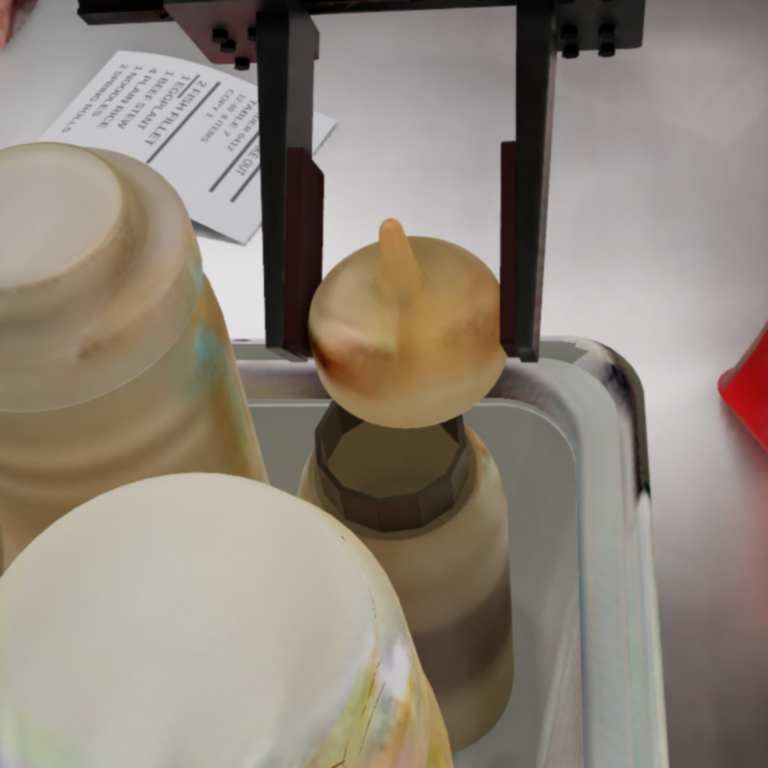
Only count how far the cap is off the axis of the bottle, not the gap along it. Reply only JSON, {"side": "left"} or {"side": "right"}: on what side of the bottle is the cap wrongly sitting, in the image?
{"side": "right"}
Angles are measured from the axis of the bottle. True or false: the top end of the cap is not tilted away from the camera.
True
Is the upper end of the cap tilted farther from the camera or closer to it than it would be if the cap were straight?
closer
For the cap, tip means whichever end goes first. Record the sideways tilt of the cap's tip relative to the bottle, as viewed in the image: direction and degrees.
Right, 2°
